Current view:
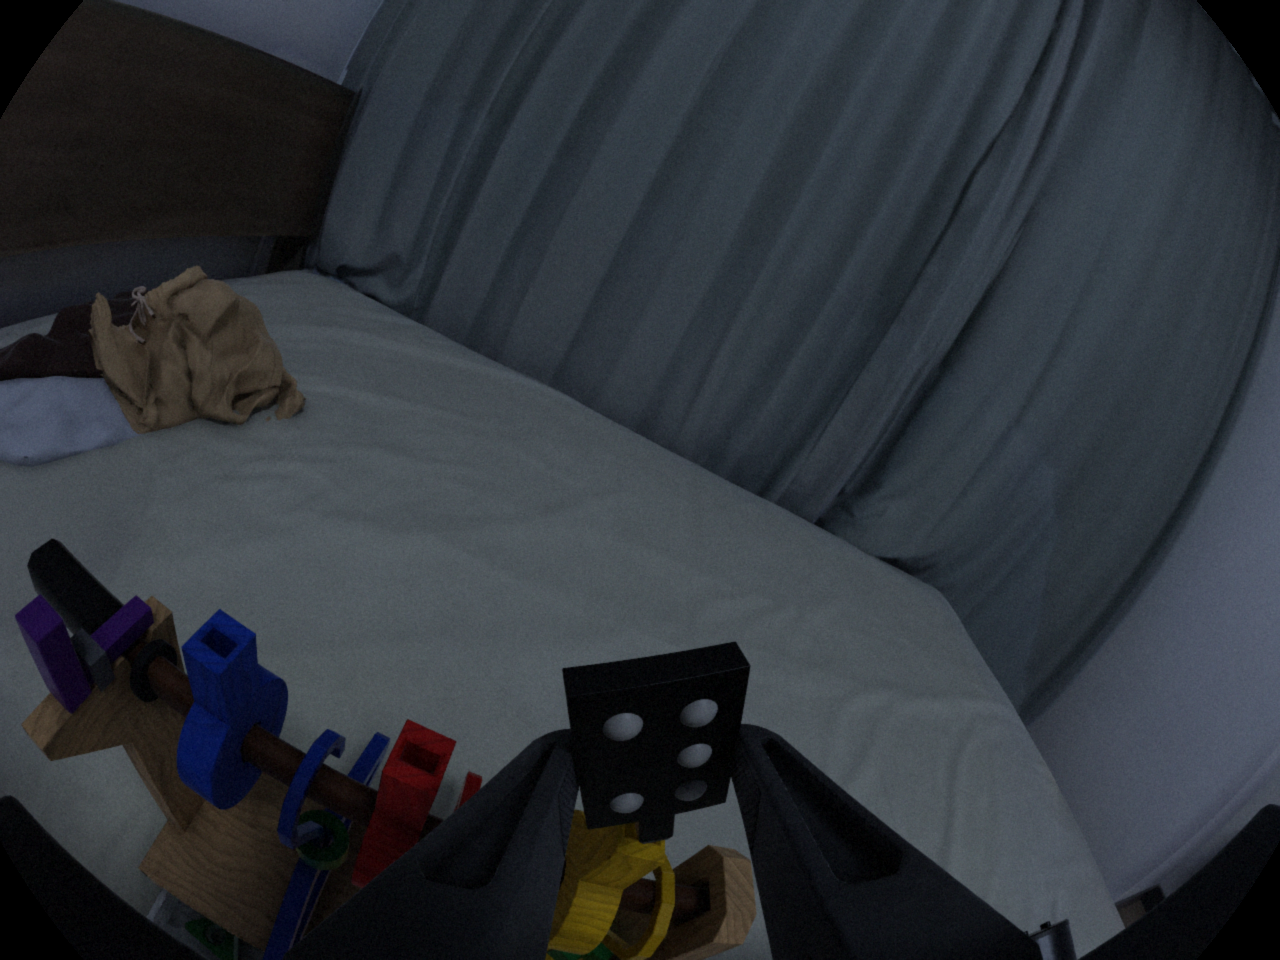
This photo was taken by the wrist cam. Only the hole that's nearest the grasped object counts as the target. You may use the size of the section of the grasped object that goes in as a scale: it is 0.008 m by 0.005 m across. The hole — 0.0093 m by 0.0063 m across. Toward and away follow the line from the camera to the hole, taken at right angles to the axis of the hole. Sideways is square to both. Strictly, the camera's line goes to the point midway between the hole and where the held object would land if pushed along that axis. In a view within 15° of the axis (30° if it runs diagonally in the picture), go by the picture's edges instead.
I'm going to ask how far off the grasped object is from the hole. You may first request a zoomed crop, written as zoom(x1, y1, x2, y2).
zoom(560, 740, 780, 960)
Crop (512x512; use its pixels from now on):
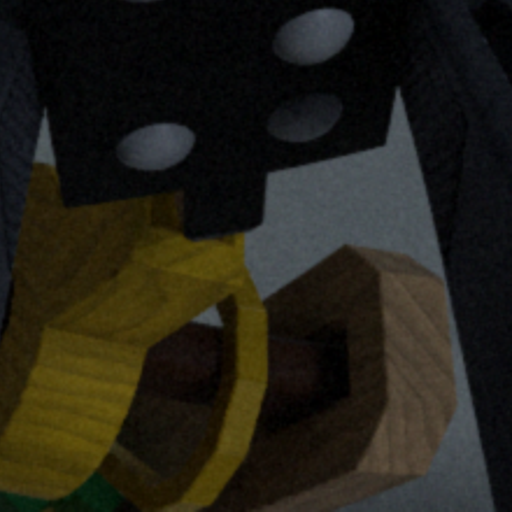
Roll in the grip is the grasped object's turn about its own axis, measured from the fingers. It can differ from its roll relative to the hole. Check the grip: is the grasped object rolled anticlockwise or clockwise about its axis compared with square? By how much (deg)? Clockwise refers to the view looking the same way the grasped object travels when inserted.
Anticlockwise, 13°
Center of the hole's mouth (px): [191, 208]
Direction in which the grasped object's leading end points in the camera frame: [0.01, 0.93, 0.36]
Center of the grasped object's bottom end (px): [218, 225]
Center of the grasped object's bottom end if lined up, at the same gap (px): [250, 158]
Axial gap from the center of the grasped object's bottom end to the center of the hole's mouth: 14.0 mm
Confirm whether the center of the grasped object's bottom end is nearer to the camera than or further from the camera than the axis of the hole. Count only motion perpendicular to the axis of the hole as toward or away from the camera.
Nearer
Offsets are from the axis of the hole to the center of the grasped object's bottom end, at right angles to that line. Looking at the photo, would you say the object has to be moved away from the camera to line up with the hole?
Yes
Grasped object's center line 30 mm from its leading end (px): [221, 62]
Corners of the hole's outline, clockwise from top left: [153, 173], [230, 192], [230, 242], [150, 224]
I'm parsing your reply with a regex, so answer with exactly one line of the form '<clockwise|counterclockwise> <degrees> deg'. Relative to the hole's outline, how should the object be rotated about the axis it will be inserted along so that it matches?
clockwise 14 deg
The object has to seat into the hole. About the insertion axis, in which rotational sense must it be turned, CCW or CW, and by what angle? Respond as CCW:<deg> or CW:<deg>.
CW:14
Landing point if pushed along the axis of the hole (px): [158, 271]
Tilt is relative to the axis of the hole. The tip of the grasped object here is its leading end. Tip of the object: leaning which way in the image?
Right
